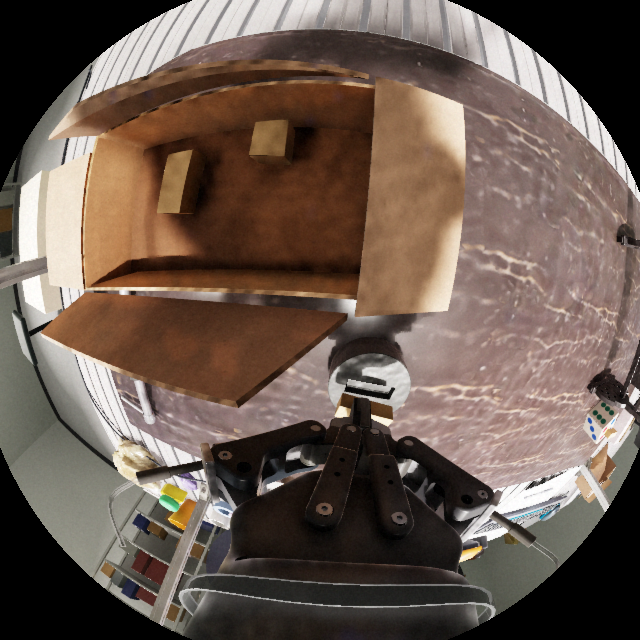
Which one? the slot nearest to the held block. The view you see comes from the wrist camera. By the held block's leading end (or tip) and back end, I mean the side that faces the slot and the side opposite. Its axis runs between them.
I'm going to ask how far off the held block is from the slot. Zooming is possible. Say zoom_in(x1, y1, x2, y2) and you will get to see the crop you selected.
zoom_in(310, 340, 440, 470)
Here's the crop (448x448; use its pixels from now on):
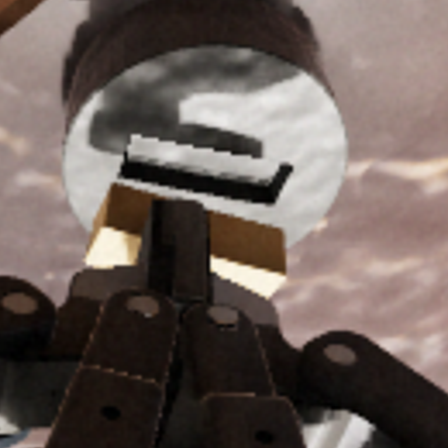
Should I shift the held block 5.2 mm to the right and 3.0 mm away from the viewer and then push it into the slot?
No. Tilt the held block's back end 6.4° to the right and 3.4° toward the viewer, pivoting on its leading end. Turn it 3.3° anticlockwise, as seen from its back end. Then make that move, and guide it straight in.
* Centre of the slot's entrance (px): [206, 172]
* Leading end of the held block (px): [189, 224]
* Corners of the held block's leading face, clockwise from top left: [110, 178], [284, 228], [261, 264], [94, 217]
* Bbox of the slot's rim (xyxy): [116, 133, 295, 207]
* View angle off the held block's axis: 44.3°
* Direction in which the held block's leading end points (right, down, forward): [0.21, -0.41, 0.89]
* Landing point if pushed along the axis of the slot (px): [184, 165]
